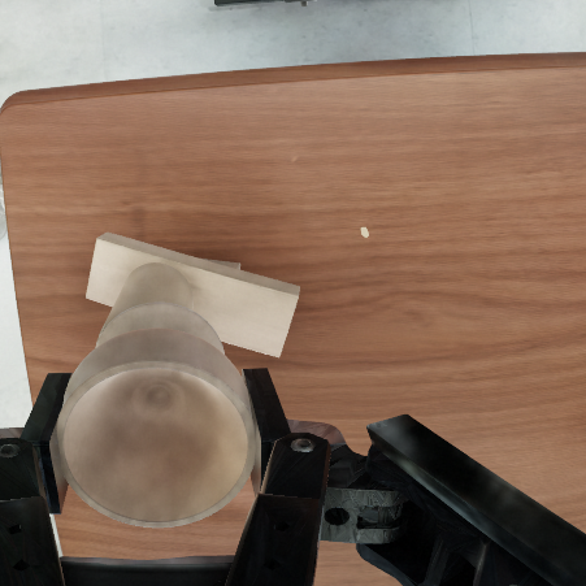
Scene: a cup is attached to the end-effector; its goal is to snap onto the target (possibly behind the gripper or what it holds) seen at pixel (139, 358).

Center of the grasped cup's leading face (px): [159, 361]
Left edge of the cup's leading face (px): [95, 359]
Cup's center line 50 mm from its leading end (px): [155, 435]
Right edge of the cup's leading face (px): [224, 362]
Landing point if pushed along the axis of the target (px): [164, 354]
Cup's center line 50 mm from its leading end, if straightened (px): [103, 443]

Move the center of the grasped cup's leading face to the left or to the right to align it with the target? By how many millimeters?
Left, 8.6 mm

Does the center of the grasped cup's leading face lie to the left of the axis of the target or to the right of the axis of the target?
Right

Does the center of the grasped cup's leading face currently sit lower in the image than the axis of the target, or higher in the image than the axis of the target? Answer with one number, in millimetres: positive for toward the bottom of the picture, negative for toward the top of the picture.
-2.4

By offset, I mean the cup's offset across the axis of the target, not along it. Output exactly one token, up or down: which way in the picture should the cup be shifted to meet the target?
down

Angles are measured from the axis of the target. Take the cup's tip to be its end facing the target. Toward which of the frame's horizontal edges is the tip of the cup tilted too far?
Toward the bottom edge

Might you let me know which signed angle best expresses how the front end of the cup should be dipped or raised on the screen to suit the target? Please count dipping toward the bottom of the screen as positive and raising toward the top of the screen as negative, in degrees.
-4°

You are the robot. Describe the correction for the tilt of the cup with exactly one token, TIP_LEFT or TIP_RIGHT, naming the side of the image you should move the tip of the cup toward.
TIP_RIGHT
